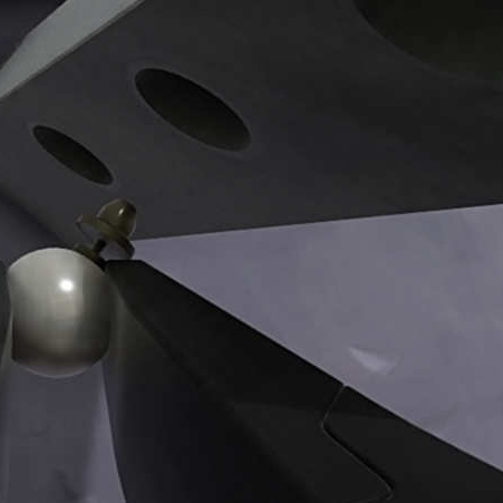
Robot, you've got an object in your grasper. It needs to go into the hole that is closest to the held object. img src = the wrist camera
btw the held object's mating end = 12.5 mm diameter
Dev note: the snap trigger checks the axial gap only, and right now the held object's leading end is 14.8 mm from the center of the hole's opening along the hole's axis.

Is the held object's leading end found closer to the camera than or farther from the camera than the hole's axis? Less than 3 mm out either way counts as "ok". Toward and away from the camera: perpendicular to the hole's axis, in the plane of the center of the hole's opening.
closer
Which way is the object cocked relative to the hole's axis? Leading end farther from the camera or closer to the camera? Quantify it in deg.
0°
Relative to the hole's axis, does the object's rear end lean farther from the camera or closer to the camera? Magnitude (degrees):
0°
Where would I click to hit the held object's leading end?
(128, 203)
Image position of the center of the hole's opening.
(191, 110)
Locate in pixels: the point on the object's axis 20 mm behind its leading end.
(21, 360)
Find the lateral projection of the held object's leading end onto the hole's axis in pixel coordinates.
(122, 213)
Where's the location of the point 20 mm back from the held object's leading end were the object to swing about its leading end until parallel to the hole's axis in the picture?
(23, 361)
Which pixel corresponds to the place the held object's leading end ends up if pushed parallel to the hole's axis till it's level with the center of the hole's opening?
(199, 97)
